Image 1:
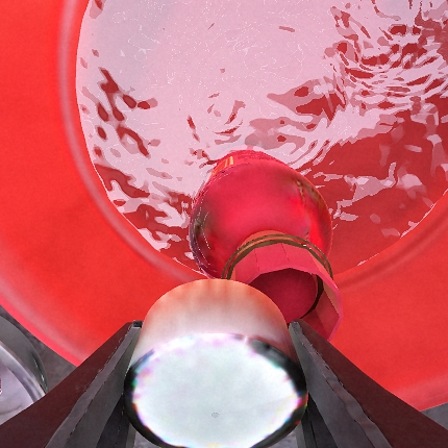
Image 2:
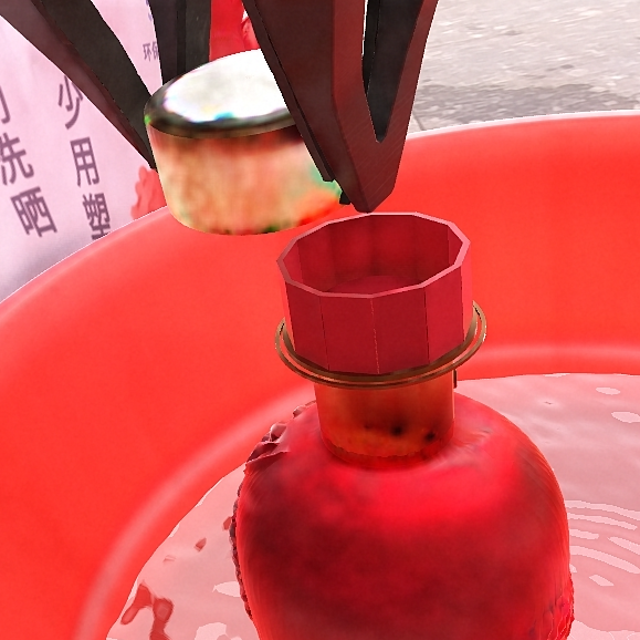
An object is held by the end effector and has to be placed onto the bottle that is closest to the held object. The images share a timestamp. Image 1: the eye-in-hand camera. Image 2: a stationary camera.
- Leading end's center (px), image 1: (214, 338)
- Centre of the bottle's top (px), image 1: (285, 315)
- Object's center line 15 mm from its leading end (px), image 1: (214, 379)
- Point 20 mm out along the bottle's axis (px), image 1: (299, 358)
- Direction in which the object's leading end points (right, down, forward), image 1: [0.00, -0.40, 0.92]
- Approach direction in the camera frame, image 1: [0.03, -0.33, 0.94]
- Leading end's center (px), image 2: (268, 184)
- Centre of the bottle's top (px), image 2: (370, 251)
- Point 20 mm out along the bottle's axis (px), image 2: (362, 161)
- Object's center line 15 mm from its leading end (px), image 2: (257, 120)
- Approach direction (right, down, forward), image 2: [0.18, 0.84, 0.51]
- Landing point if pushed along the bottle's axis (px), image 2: (275, 235)
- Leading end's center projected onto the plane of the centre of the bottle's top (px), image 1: (215, 313)
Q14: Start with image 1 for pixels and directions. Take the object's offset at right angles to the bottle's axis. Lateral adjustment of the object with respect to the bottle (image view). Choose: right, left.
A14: Right
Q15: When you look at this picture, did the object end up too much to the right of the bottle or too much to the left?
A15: left
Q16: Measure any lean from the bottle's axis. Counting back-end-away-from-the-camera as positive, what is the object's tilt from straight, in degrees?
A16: 5 degrees
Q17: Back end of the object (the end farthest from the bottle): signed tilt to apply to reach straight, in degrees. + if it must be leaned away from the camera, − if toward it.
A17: -5°
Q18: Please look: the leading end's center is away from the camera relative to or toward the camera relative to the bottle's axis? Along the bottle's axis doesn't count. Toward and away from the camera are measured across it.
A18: Toward
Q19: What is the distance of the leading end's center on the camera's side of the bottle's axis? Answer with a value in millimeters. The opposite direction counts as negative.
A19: 4.0
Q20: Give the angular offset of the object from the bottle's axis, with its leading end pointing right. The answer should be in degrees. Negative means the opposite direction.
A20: -1
